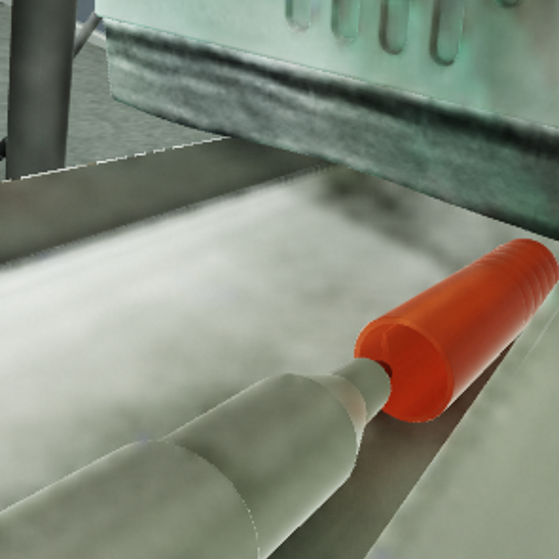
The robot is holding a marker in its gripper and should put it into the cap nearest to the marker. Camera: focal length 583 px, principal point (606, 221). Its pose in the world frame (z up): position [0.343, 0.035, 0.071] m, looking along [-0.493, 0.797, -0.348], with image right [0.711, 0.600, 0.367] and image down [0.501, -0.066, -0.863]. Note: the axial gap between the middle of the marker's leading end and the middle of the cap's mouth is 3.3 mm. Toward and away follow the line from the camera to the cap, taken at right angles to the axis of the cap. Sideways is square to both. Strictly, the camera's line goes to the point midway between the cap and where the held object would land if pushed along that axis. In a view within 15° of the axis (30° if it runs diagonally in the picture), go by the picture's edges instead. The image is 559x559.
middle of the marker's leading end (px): (384, 369)
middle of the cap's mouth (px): (402, 370)
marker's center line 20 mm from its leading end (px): (269, 456)
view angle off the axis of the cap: 45°
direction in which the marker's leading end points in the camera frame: [0.20, -0.19, 0.96]
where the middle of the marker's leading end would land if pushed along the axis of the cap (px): (400, 357)
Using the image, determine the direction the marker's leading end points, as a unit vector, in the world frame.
[-0.42, 0.90, -0.10]
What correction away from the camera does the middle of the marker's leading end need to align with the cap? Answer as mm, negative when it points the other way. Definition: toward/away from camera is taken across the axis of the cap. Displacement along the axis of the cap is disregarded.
1.2
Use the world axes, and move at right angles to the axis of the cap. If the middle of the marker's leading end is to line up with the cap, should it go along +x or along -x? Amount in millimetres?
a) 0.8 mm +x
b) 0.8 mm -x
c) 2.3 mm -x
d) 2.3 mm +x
a
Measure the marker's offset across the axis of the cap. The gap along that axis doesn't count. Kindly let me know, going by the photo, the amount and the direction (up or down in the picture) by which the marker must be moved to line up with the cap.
Down, 1.6 mm
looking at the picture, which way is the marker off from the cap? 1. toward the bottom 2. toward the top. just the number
2
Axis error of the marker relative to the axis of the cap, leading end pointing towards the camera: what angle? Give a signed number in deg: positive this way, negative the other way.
-6
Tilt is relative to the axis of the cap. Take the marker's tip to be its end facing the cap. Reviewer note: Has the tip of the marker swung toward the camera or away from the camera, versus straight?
The tip has swung 6° away from the camera.
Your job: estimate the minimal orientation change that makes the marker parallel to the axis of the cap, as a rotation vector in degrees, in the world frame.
[5, 2, -3]
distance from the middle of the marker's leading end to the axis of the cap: 2.0 mm
